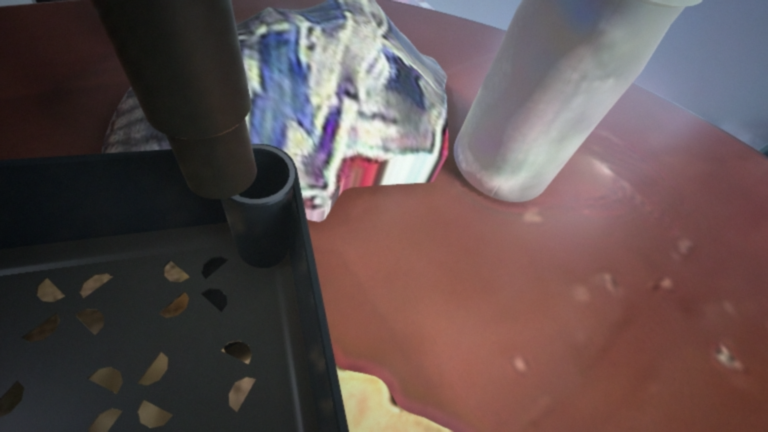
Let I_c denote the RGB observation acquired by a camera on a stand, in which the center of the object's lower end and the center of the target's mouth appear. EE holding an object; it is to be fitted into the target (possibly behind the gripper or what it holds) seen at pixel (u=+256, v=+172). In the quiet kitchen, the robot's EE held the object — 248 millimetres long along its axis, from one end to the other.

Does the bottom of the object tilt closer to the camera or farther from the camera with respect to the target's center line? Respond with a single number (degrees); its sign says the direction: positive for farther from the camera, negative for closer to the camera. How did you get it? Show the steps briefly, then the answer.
Bottom at [222, 175]
30 mm back along its center line: [176, 33]
If it were straight, that would be at [191, 43]
The difference has a component of 11.4 px farther from the camera
At about 4.31 px/mm, that's 11.4 / 4.31 = 2.6 mm
Its rear end leans asin(2.6 / 30) = 5° that way, so its bottom points closer to the camera
Answer: -5
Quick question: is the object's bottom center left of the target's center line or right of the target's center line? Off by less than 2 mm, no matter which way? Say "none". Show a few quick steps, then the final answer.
Bottom at [222, 175], target at [256, 172]
Gap along the axis ≈ 5.7 mm
Pushed straight in, it lands at [226, 191]
Its miss has a component of 32.6 px left
Scale that way ≈ 4.76 px/mm
Offset = 32.6 / 4.76 = 6.8 mm
Answer: left
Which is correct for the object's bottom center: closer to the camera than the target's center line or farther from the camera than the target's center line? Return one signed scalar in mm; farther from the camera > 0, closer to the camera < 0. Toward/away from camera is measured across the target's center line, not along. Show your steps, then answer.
Bottom at [222, 175], target at [256, 172]
Gap along the axis ≈ 5.7 mm
Pushed straight in, it lands at [226, 191]
Its miss has a component of 15.4 px closer to the camera
Scale that way ≈ 3.59 px/mm
Offset = 15.4 / 3.59 = 4.3 mm
Answer: -4.3
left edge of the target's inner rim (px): [223, 176]
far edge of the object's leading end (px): [219, 152]
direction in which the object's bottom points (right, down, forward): [-0.10, 0.60, 0.79]
